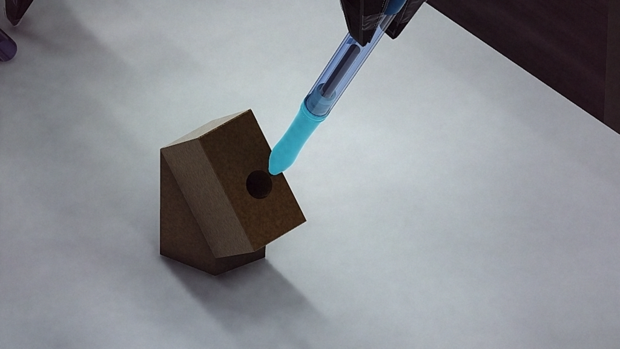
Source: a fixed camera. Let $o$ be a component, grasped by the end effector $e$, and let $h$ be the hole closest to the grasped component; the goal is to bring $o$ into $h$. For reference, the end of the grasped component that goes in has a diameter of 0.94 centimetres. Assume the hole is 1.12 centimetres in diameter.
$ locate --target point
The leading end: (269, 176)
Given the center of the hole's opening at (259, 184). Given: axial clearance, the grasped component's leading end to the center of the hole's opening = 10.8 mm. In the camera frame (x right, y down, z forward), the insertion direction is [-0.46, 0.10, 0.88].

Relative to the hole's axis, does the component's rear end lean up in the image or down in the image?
Up

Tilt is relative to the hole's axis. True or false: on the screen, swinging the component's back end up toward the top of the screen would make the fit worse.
True

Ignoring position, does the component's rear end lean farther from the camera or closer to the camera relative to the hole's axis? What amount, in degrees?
0°

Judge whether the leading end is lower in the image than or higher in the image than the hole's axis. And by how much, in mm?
Higher, 2.1 mm

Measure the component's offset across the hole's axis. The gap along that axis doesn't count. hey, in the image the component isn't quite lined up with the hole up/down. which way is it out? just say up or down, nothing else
up
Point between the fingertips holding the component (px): (372, 35)
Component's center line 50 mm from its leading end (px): (312, 112)
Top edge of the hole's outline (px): (255, 170)
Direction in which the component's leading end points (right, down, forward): [-0.33, 0.47, 0.82]
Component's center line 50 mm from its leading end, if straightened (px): (330, 162)
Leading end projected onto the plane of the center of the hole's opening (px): (257, 179)
